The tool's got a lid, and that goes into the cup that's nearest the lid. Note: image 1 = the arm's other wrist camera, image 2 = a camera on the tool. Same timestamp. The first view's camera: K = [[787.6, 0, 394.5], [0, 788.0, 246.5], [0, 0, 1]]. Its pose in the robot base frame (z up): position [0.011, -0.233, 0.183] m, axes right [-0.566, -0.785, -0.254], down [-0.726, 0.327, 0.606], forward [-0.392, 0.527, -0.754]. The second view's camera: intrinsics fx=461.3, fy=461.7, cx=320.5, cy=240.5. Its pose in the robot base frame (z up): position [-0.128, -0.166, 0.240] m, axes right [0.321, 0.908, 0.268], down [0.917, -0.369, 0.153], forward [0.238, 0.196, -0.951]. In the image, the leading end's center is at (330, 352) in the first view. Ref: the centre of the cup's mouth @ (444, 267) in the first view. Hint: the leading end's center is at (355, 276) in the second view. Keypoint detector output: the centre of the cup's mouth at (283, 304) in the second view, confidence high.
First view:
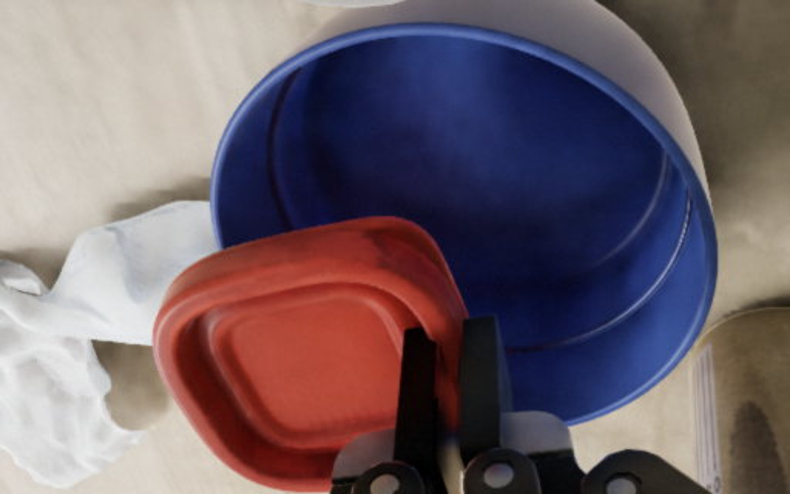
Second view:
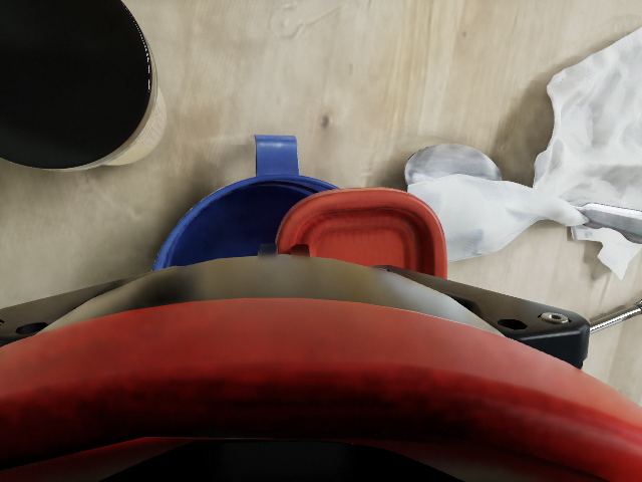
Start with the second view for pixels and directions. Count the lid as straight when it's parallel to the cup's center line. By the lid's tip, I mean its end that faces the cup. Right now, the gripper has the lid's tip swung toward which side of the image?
Right
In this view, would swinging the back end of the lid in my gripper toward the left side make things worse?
Yes
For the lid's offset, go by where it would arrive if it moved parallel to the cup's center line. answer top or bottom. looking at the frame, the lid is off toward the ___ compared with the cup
top
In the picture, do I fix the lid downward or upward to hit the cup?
Fix it downward in the picture.
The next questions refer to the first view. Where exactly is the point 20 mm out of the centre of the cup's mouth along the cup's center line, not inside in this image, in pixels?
(423, 332)
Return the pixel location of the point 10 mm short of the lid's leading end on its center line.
(323, 384)
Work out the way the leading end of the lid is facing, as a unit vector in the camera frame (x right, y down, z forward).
[0.07, -0.57, 0.82]
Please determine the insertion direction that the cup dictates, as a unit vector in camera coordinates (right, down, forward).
[0.25, -0.61, 0.75]
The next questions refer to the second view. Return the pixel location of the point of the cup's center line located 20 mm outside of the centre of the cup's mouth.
(293, 319)
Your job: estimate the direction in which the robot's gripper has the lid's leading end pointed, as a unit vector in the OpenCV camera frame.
[-0.08, -0.17, 0.98]
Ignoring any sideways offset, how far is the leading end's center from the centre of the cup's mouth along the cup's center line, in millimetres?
11.5 mm
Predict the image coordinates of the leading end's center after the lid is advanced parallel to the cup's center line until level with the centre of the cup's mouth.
(346, 269)
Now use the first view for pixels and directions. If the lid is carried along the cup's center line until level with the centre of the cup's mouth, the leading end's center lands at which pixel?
(345, 317)
